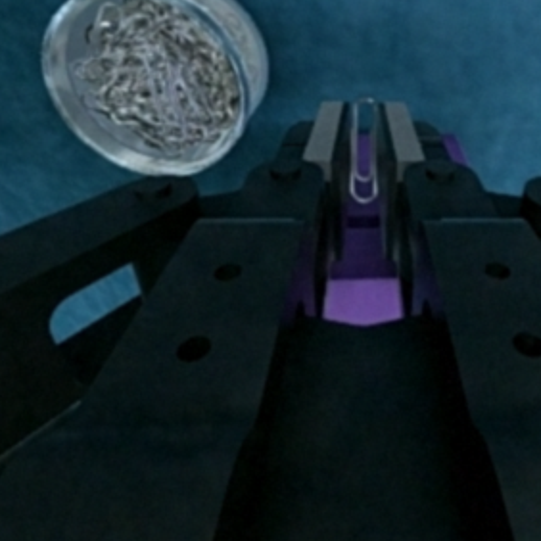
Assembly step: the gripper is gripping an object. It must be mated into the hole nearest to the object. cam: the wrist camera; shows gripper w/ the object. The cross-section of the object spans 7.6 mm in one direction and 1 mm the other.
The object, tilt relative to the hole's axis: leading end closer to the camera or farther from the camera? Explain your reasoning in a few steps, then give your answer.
If it were straight, the object would be seen about 59° from end-on
It's seen about 68° from end-on
Its rear end leans 68 - 59 = 9° farther from the camera, so its leading end points closer to the camera
Answer: Closer
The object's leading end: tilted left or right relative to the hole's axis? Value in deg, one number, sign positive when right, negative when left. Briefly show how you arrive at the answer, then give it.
Leading end at [363, 202]
20 mm back along its center line: [363, 131]
If it were straight, that would be at [362, 135]
The difference has a component of 1.8 px right
At about 3.86 px/mm, that's 1.8 / 3.86 = 0.5 mm
Its rear end leans asin(0.5 / 20) = 1° that way, so its leading end points left
Answer: -1
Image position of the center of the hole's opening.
[357, 221]
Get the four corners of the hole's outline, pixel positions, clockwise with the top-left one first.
[335, 216], [380, 215], [380, 228], [333, 228]
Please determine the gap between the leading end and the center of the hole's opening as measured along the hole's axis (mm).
6.4 mm
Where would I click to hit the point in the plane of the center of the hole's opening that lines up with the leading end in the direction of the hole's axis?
[364, 221]
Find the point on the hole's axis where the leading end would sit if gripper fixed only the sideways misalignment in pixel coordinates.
[356, 202]
